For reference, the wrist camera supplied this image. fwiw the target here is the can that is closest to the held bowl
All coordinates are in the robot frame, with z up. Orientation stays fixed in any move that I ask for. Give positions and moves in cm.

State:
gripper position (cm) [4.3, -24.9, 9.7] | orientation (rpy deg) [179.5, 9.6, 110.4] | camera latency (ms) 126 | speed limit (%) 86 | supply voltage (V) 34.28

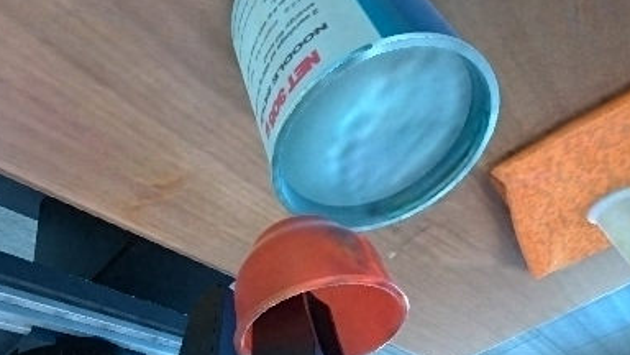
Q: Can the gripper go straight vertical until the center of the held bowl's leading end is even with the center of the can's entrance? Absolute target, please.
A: [4.3, -24.9, 8.8]
